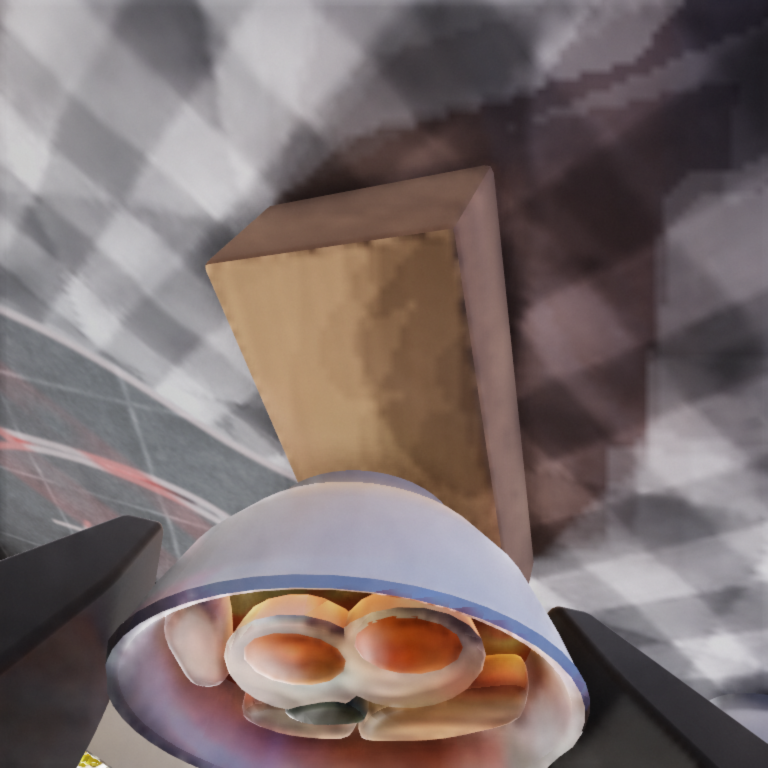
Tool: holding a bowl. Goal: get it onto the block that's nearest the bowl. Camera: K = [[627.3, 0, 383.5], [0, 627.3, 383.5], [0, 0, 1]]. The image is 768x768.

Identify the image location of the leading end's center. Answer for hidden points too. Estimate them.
(362, 534)

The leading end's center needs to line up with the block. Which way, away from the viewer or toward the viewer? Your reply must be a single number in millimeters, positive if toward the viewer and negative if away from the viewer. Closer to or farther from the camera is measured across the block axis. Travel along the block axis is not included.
0

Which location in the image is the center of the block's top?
(387, 486)

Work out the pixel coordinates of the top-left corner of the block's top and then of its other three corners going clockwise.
(189, 245), (455, 230), (525, 654), (352, 616)

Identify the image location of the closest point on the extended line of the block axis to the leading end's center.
(364, 534)

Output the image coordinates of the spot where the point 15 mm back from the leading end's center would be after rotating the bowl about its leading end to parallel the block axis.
(305, 655)

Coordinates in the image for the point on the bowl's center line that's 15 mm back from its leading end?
(348, 662)

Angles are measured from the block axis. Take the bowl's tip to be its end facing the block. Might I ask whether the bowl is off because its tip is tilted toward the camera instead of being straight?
No

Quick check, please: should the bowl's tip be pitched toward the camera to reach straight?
Yes

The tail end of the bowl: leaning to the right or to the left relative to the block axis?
right

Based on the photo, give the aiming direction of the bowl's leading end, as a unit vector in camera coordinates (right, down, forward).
[0.06, -0.64, 0.77]
